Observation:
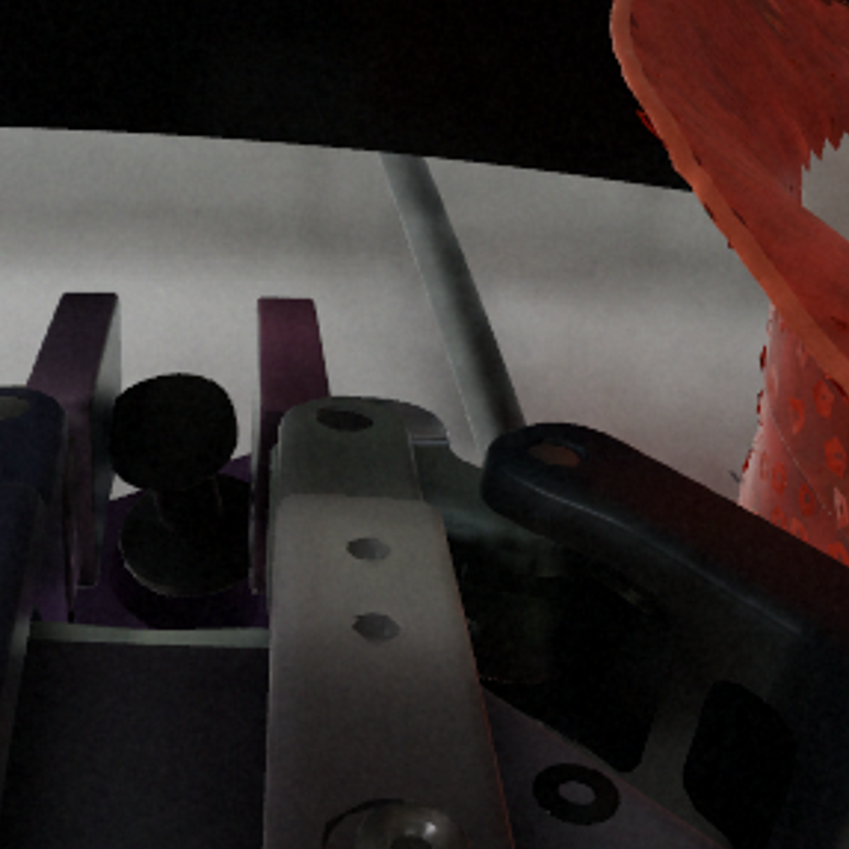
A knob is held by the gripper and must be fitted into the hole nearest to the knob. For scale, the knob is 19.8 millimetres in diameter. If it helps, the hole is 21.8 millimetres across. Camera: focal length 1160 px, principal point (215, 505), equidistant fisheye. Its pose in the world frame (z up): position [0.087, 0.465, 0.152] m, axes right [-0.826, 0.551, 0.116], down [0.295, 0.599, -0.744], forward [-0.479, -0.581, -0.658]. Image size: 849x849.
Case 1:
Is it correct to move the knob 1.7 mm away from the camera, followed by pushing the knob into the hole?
No. That move goes the wrong way. Swing the knob's back end 15.7 deg right and 5.6 deg away from the camera, pivoting on its lower end. Move the knob 1.7 mm towards the camera. Then push it straight in.
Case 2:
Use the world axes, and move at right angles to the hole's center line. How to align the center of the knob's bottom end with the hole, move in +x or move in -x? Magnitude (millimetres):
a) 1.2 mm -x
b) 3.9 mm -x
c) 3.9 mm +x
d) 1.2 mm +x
d
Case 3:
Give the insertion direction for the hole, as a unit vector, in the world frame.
[0.00, 0.00, -1.00]
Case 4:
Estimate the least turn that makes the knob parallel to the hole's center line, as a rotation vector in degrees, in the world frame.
[-6, -16, 0]
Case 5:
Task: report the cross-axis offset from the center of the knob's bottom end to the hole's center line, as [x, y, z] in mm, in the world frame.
[1.2, 1.2, 0.0]
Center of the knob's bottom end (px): (198, 541)
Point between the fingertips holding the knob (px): (185, 372)
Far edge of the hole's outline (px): (200, 519)
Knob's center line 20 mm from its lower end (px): (168, 426)
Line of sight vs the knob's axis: 43.8 deg
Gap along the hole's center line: 4.5 mm
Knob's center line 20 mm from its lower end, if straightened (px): (216, 418)
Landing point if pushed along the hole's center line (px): (195, 565)
